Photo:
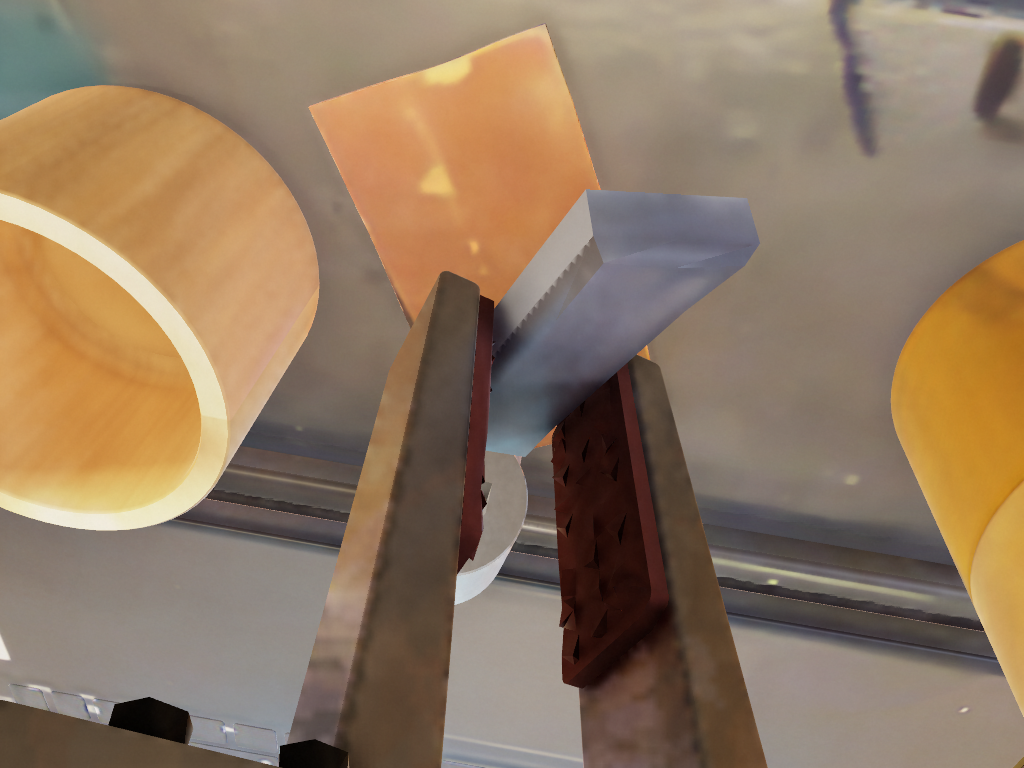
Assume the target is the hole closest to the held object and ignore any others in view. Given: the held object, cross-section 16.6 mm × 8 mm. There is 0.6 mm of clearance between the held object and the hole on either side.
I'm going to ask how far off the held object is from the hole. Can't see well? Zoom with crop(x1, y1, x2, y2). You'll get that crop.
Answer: crop(250, 160, 790, 700)
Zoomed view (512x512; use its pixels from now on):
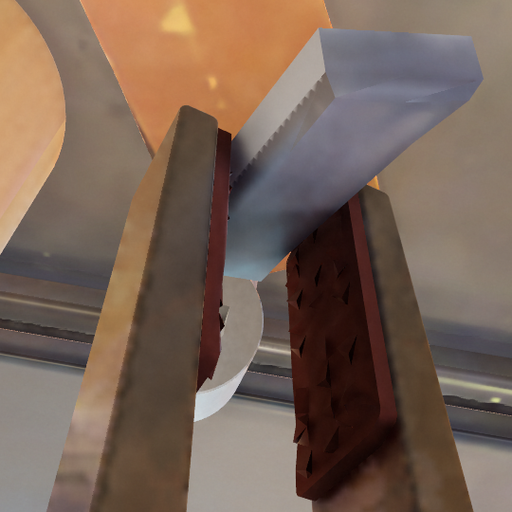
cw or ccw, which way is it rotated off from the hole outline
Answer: ccw
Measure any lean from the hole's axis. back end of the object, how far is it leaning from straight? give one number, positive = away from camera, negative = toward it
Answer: +8°
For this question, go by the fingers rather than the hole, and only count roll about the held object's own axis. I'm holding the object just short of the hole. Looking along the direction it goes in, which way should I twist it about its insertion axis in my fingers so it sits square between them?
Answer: Clockwise
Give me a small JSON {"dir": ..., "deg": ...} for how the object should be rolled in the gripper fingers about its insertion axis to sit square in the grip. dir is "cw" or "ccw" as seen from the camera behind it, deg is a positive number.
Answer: {"dir": "cw", "deg": 15}
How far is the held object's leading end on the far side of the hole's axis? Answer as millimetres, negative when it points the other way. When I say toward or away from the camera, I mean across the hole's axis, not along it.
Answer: -7.0
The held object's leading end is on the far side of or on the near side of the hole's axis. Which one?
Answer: near side
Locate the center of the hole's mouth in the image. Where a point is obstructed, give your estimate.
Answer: (187, 316)
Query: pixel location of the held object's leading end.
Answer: (215, 257)
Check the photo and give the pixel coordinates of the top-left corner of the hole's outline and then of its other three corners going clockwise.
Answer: (153, 288), (229, 306), (220, 345), (143, 326)
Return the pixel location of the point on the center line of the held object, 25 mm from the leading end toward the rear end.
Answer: (291, 177)
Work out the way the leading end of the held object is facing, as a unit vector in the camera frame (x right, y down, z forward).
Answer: [-0.43, 0.46, 0.77]
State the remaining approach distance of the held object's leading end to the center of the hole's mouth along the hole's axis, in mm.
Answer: 54.9 mm
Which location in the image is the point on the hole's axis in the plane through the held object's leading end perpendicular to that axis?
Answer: (205, 214)
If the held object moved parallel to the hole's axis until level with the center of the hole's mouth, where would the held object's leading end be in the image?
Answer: (193, 348)
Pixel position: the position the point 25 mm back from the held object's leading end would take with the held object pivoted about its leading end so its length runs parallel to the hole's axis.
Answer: (233, 184)
